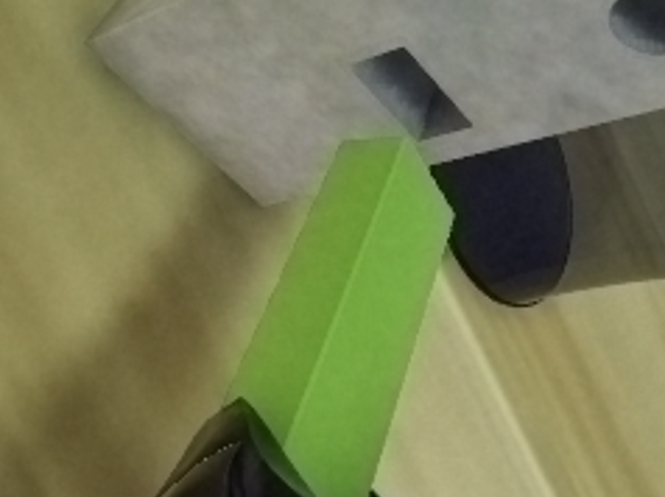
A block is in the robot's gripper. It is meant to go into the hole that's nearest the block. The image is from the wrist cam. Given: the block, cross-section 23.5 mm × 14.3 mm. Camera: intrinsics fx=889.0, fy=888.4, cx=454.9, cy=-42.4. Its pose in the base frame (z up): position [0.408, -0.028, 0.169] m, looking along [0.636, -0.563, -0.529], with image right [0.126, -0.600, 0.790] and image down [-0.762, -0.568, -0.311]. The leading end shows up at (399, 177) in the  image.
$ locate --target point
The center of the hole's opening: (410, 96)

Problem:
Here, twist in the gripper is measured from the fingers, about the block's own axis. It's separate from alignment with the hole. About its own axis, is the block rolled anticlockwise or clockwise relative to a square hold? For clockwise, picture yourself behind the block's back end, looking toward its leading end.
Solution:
Clockwise
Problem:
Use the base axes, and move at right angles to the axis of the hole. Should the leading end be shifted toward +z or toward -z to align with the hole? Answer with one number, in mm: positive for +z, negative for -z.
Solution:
0.1
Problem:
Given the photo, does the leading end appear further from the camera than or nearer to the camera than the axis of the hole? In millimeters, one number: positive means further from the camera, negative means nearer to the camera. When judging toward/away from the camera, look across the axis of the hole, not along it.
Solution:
3.0
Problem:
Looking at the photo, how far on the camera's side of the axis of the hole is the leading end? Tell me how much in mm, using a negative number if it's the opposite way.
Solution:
-3.0
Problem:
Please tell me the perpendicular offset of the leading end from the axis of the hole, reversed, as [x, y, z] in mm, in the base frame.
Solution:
[0.9, 4.5, 0.1]
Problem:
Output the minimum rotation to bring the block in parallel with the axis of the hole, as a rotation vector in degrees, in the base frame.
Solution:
[0, 0, 1]
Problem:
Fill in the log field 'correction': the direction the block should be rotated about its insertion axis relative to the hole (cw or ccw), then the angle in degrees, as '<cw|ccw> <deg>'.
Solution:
ccw 13
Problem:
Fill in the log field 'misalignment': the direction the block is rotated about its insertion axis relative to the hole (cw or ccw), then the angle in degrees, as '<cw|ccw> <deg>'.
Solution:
cw 13
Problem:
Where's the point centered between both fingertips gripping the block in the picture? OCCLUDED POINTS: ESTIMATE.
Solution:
(293, 447)
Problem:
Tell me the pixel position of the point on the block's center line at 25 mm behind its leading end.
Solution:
(355, 295)
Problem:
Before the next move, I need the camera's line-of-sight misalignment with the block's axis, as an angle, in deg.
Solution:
56
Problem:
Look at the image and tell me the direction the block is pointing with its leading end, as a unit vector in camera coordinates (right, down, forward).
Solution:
[0.25, -0.61, 0.75]
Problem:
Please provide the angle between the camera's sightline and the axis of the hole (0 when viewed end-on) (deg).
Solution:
52
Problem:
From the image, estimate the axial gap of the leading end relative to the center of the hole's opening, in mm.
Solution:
16.7
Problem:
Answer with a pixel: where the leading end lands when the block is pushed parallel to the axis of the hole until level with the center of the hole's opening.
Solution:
(423, 111)
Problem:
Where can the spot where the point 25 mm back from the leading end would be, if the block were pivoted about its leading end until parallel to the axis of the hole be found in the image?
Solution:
(356, 296)
